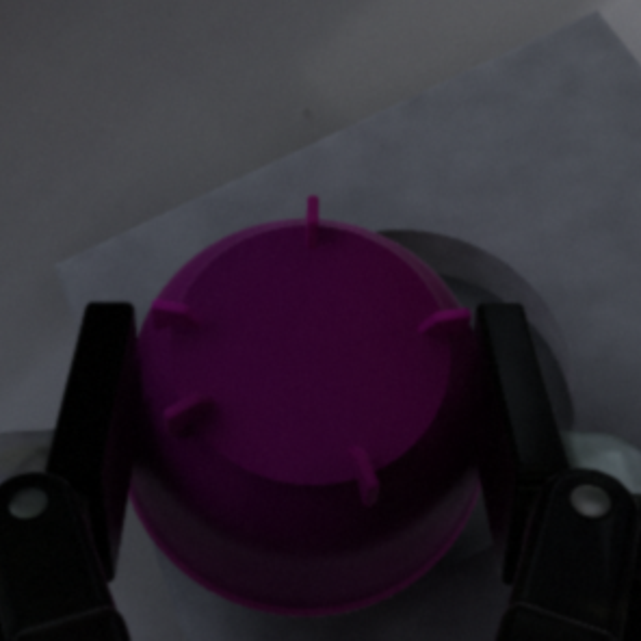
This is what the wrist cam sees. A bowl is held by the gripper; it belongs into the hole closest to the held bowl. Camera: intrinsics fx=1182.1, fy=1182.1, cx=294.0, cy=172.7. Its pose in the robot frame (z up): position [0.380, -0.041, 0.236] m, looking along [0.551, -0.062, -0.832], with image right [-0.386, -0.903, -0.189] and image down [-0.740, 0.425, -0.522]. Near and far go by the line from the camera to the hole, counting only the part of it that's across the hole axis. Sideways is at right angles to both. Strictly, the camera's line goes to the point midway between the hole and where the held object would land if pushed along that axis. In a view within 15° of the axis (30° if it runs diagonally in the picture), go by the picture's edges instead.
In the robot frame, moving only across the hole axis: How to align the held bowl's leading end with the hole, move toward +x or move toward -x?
+x
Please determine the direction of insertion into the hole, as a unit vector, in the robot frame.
[0.00, 0.00, -1.00]
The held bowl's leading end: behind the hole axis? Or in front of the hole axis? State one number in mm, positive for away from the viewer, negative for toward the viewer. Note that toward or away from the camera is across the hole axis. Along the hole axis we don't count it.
-5.7
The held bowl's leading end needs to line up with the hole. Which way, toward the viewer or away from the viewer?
Away
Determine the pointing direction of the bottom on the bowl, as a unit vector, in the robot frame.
[0.08, 0.20, -0.98]
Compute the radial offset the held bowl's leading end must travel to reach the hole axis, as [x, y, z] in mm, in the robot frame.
[4.9, -16.1, 0.0]
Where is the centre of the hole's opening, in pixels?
[389, 388]
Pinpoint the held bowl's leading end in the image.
[303, 426]
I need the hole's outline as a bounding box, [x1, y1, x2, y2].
[213, 230, 575, 574]
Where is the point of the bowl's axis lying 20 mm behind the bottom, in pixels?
[307, 378]
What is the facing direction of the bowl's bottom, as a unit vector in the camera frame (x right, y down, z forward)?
[-0.03, 0.54, 0.84]
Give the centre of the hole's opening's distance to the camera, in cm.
21.2 cm
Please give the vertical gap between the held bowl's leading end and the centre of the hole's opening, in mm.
13.6
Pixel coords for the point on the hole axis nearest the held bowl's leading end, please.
[379, 358]
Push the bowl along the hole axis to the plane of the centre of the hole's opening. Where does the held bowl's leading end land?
[317, 453]
